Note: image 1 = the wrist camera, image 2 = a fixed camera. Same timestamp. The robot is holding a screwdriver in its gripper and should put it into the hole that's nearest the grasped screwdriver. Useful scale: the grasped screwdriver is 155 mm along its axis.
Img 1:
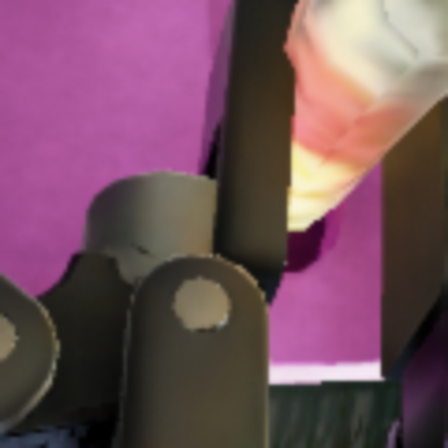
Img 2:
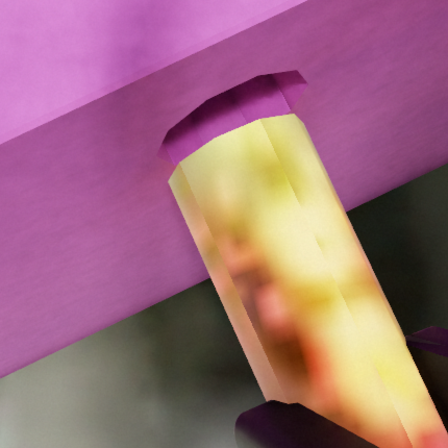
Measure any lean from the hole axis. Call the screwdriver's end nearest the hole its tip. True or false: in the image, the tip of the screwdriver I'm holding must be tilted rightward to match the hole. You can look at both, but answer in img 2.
False
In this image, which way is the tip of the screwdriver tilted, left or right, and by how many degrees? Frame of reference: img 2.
Right, 2.6 degrees
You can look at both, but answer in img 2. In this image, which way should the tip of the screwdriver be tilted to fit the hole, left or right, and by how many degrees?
Left, 2.6 degrees
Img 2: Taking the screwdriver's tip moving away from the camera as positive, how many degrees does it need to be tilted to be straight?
2.4°
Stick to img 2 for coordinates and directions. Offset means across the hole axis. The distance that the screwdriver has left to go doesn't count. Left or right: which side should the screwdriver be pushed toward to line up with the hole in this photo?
right
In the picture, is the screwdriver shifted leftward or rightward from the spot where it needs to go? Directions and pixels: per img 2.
It's shifted leftward.
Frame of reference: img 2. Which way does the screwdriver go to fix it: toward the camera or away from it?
Toward the camera, 4 mm.
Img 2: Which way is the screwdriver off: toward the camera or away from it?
Away from the camera, 4 mm.
